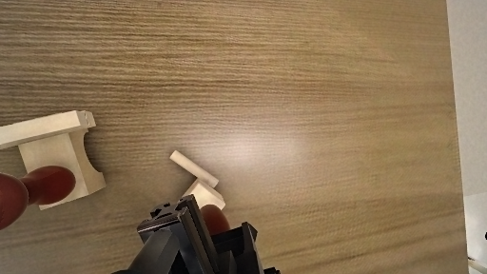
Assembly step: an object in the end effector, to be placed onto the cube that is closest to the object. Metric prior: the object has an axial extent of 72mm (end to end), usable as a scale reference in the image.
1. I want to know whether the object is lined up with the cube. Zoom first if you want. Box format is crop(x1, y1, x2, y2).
crop(150, 130, 270, 250)
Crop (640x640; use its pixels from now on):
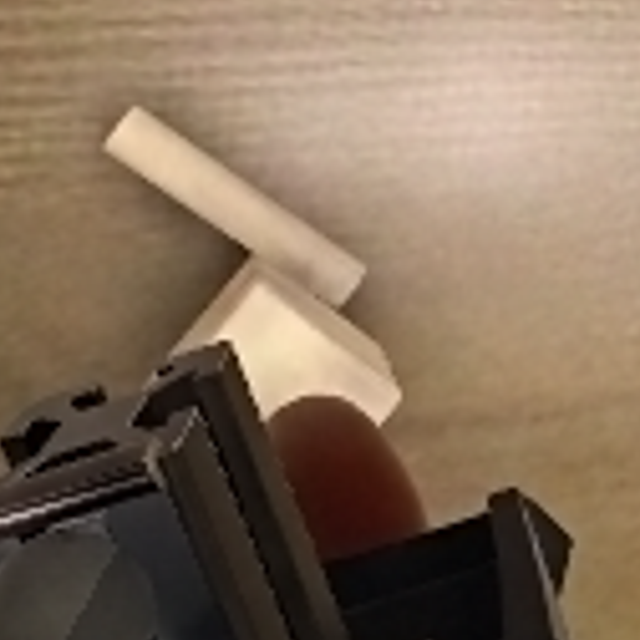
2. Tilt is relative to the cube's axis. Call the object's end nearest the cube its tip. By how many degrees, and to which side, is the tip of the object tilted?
6.7° to the left
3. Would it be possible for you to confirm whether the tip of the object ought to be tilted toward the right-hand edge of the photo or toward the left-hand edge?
It ought to be tilted toward the right-hand edge.
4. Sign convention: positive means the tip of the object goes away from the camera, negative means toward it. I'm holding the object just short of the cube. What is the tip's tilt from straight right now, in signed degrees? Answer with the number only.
-5.4
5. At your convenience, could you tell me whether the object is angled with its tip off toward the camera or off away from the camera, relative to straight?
Toward
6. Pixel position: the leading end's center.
(311, 456)
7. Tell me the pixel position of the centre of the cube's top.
(266, 422)
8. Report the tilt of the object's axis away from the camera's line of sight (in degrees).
26.4
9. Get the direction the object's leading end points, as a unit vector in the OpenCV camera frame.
[-0.35, -0.05, 0.93]
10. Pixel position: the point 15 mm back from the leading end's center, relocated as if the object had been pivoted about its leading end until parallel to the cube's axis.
(319, 501)
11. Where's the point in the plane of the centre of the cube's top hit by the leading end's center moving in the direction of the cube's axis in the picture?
(303, 410)
